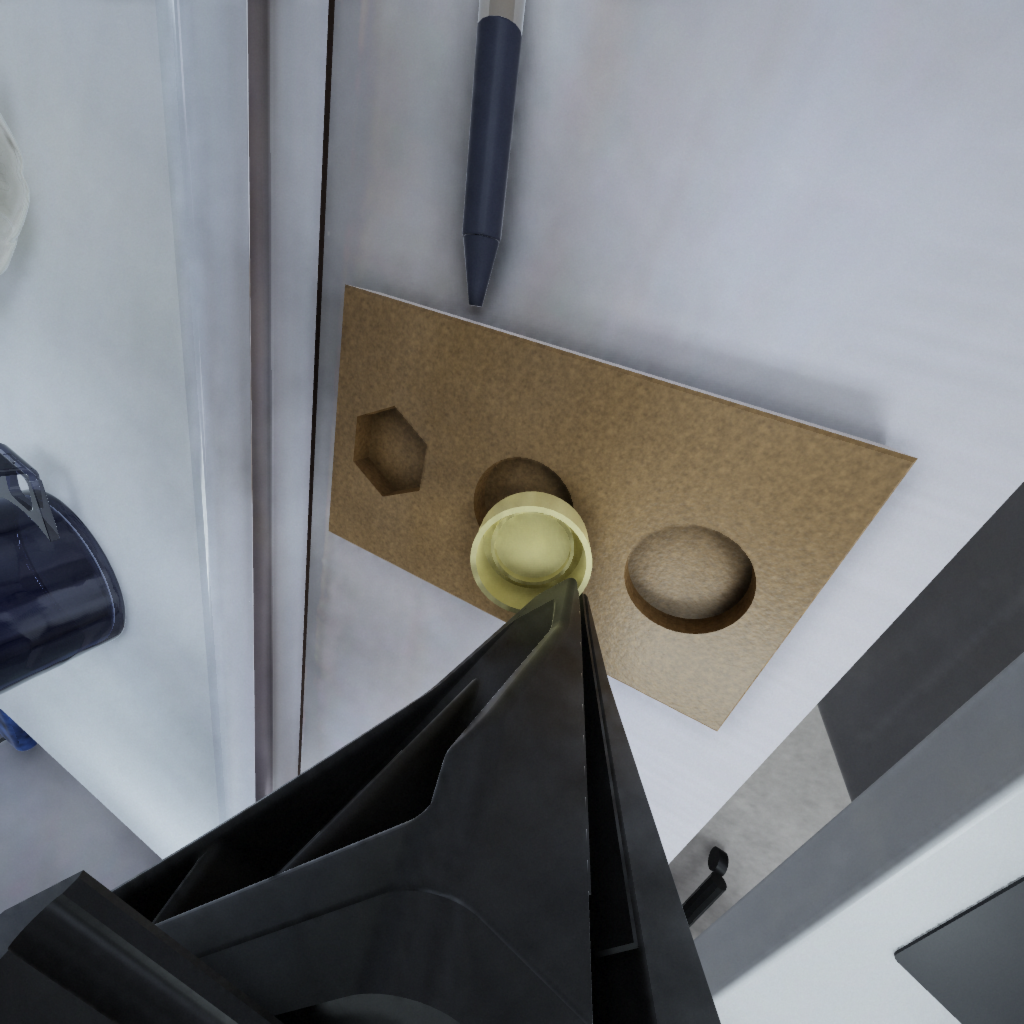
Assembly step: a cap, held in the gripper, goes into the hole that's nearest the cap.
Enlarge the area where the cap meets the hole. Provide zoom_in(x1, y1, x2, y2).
zoom_in(380, 400, 660, 680)
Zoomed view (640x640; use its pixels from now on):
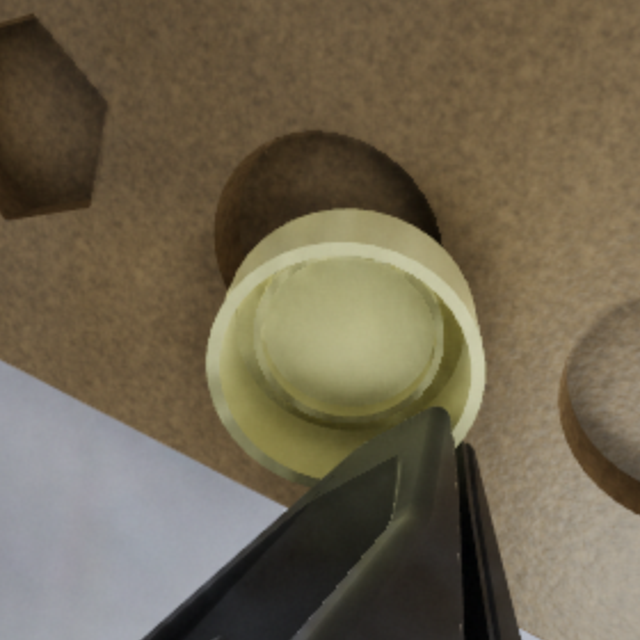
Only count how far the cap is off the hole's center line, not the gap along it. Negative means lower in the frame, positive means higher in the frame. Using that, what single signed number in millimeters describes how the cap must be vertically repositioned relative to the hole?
+6 mm
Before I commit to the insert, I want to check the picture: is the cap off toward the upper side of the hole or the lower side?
It's off toward the lower side in the picture.
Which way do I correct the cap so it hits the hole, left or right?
left
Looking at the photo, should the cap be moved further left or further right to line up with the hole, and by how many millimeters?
Further left, 7 mm
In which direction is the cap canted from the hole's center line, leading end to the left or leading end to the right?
left
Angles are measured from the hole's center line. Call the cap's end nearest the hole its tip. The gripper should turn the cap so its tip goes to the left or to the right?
So the tip goes to the right.
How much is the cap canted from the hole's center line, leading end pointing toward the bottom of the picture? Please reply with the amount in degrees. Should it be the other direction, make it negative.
0
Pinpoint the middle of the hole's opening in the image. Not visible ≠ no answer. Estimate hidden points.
(323, 253)
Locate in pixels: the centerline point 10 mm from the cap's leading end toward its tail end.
(345, 361)
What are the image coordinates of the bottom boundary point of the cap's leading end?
(347, 434)
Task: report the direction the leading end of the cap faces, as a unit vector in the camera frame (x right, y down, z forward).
[0.10, -0.34, 0.94]
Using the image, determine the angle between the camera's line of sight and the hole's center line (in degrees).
29
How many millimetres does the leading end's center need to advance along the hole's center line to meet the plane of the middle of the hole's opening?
9 mm
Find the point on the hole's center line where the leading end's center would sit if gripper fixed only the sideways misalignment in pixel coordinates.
(296, 275)
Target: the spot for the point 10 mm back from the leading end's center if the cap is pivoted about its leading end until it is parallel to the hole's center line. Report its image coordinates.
(319, 358)
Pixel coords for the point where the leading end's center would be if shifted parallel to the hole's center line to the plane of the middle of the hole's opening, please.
(372, 300)
